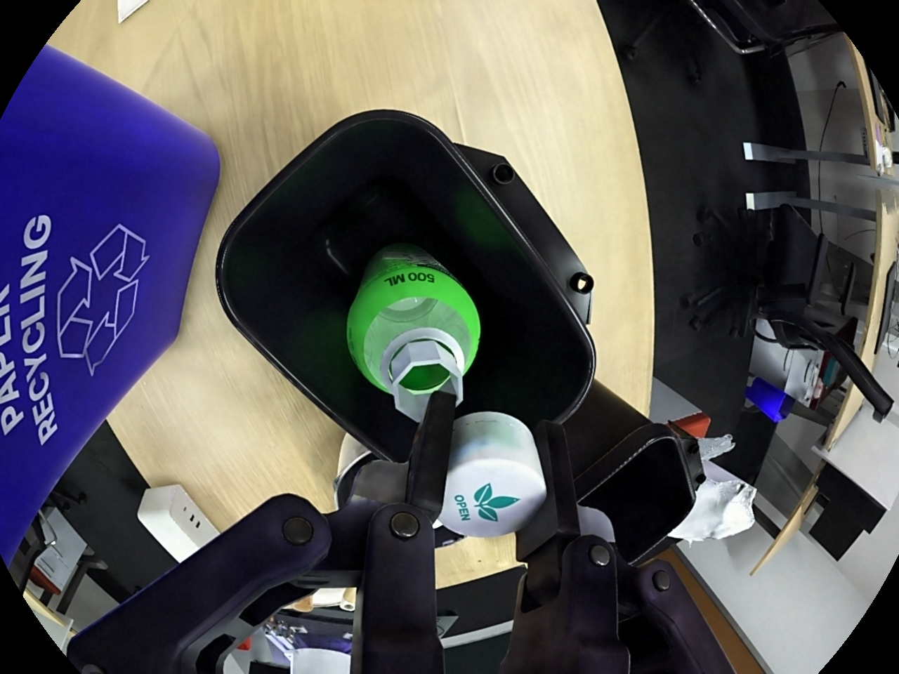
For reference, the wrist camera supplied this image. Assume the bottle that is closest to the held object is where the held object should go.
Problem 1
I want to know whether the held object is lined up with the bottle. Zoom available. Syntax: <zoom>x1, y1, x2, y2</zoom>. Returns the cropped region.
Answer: <zoom>400, 330, 610, 540</zoom>
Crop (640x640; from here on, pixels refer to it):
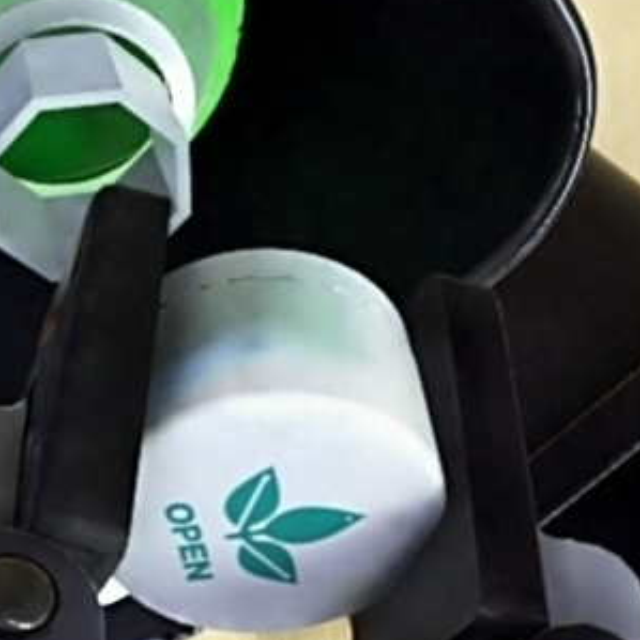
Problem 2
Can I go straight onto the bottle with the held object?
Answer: Not yet. Swing the held object's back end 11.5 deg to the right and 3.5 deg away from the viewer, pivoting on its leading end. Move the held object 10.1 mm to the left and 13.0 mm toward the viewer. Then push it straight on.
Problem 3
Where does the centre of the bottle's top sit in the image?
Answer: [86, 189]
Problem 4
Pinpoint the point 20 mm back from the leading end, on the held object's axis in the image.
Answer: [268, 525]
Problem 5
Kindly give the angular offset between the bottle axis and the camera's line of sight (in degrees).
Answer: 29.7 deg
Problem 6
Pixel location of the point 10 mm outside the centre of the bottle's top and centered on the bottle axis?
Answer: [98, 237]
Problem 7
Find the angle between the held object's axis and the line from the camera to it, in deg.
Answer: 39.3 deg
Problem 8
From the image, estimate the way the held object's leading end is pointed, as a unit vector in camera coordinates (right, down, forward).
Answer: [0.03, -0.34, 0.94]
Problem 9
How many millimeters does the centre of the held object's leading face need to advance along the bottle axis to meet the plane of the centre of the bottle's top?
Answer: 22.5 mm
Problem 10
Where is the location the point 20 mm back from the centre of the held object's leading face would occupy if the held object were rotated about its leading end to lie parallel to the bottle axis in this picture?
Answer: [319, 521]
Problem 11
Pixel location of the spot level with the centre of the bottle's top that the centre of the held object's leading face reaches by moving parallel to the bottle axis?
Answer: [205, 253]
